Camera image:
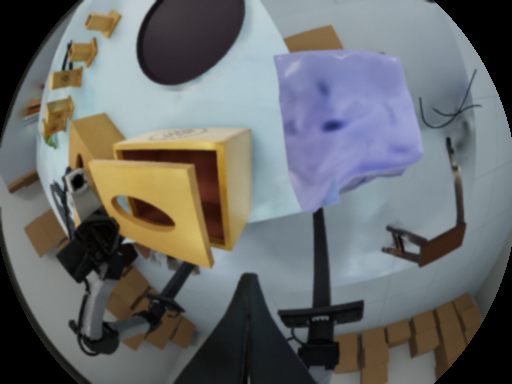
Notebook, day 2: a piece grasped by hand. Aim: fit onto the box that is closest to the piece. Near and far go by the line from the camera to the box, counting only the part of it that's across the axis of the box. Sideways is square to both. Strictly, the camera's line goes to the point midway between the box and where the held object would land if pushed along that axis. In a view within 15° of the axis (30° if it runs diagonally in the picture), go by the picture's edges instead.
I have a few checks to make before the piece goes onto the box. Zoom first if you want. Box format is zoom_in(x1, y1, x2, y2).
zoom_in(70, 40, 300, 270)
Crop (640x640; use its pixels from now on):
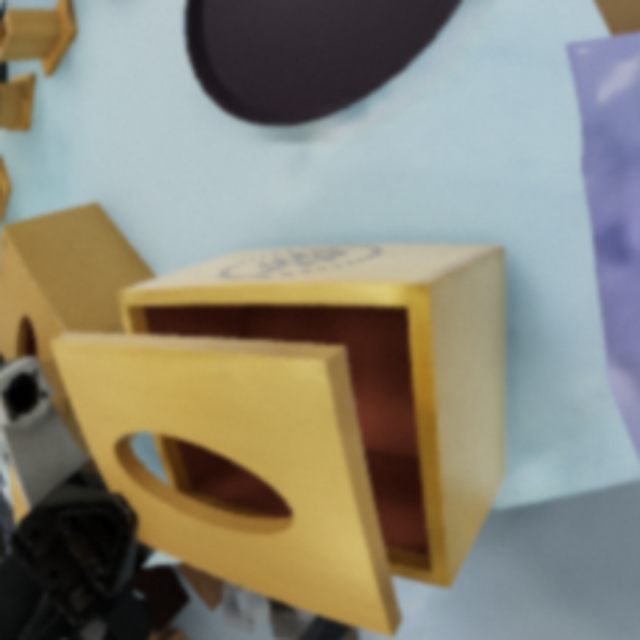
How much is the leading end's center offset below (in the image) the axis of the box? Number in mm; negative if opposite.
-0.2
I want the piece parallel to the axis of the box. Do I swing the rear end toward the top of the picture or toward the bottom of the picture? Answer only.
Up
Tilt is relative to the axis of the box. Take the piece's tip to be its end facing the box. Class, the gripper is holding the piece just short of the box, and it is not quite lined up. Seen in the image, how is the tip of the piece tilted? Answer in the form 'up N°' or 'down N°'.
up 4°
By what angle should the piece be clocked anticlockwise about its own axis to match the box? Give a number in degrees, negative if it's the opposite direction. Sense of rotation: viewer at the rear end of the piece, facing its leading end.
0
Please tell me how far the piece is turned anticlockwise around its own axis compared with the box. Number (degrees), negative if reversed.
0
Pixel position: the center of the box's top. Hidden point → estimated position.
(255, 432)
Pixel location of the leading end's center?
(205, 469)
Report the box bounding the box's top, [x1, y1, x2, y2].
[116, 283, 450, 590]
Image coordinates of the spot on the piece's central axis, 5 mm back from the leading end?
(196, 477)
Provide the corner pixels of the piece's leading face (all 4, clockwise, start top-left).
(66, 331), (347, 345), (403, 619), (146, 528)
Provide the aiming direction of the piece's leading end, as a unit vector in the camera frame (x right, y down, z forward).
[0.23, -0.50, 0.83]
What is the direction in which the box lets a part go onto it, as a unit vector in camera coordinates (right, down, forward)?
[0.24, -0.44, 0.86]
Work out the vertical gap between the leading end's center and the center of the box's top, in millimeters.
30.1
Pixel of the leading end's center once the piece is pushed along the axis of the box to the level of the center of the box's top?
(255, 431)
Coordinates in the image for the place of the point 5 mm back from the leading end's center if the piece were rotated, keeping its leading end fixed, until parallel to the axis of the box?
(195, 476)
